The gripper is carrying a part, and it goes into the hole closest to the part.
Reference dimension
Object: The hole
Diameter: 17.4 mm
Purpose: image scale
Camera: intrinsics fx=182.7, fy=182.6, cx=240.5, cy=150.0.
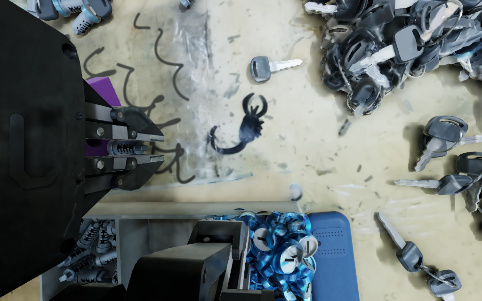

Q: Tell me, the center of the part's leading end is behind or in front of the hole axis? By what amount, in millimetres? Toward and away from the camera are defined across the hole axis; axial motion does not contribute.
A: behind, 4.2 mm

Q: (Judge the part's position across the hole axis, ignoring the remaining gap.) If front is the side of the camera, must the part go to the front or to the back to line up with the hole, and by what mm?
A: To the front, 4.2 mm.
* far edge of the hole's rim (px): (103, 138)
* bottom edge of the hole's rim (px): (95, 147)
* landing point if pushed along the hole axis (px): (99, 147)
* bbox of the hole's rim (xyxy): [85, 127, 103, 147]
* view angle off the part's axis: 46°

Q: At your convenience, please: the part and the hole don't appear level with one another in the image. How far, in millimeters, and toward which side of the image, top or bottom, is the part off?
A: Toward the bottom, 8.1 mm

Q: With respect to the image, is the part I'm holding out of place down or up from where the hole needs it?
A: down
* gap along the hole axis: 14.3 mm
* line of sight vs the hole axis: 45°
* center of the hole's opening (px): (95, 137)
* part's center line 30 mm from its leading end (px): (144, 148)
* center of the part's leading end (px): (113, 147)

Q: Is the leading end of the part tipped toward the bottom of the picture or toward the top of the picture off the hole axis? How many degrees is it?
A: 0°
